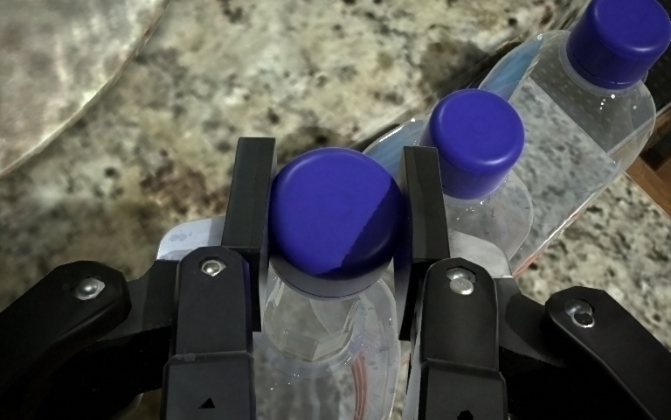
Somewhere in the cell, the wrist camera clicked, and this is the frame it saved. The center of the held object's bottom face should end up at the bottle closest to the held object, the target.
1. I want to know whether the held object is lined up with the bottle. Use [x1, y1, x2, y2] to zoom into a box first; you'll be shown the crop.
[180, 130, 450, 400]
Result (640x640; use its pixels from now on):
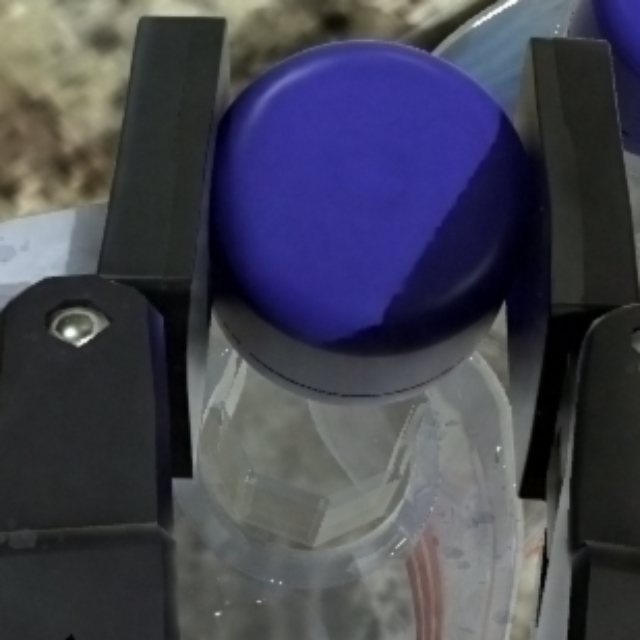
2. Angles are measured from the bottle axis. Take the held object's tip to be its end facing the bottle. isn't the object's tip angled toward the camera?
no
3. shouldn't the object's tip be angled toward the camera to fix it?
yes
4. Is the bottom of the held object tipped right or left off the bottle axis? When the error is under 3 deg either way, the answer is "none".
none
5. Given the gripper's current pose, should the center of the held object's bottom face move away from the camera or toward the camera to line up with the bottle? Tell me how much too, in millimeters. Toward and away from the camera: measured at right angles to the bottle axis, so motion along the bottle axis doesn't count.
Toward, 5.6 mm
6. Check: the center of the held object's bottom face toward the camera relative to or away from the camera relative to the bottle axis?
Away
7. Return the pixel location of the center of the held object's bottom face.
(354, 259)
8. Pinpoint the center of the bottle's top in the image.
(320, 403)
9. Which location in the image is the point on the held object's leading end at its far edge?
(392, 125)
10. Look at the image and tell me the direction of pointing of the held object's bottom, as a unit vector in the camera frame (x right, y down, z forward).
[-0.08, 0.37, 0.93]
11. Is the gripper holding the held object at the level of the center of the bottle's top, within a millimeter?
No
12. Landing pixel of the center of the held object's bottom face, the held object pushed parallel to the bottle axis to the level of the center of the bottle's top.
(327, 354)
